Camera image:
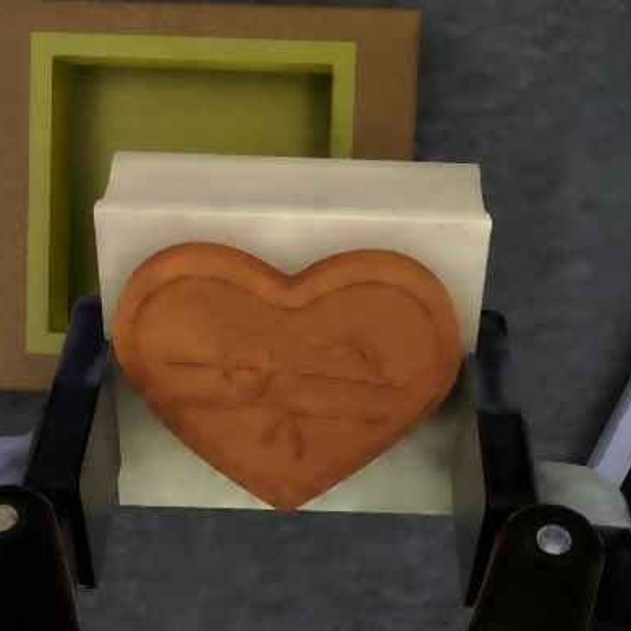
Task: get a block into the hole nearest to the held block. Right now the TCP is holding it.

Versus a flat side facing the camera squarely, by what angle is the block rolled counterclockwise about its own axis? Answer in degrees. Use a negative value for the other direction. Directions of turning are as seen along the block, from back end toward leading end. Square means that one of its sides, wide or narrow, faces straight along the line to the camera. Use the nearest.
2

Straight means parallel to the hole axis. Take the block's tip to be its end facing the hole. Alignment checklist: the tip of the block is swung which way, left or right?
left

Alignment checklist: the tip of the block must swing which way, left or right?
right

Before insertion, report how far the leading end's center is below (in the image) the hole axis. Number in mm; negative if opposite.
17.3

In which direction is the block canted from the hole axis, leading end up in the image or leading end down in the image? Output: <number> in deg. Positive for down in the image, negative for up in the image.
-28

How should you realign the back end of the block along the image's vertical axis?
Tilt it up

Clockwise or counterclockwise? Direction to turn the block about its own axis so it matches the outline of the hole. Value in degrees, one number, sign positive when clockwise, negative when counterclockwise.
-1

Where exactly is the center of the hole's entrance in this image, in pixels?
(188, 200)

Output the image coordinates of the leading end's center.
(294, 308)

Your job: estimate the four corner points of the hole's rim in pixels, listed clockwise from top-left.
(52, 54), (333, 64), (322, 344), (47, 332)

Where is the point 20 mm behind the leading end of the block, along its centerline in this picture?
(289, 386)

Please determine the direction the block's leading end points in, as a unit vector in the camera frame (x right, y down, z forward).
[0.00, -0.55, 0.84]

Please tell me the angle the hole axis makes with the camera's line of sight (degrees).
10°

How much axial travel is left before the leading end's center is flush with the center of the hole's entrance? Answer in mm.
Unclear when looking along the axis: roughly 26 to 49 mm. A side view would settle it.

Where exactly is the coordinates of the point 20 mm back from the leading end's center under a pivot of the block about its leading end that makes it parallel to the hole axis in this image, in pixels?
(282, 318)

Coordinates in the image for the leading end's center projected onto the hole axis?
(144, 194)

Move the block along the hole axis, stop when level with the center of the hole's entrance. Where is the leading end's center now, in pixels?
(311, 293)
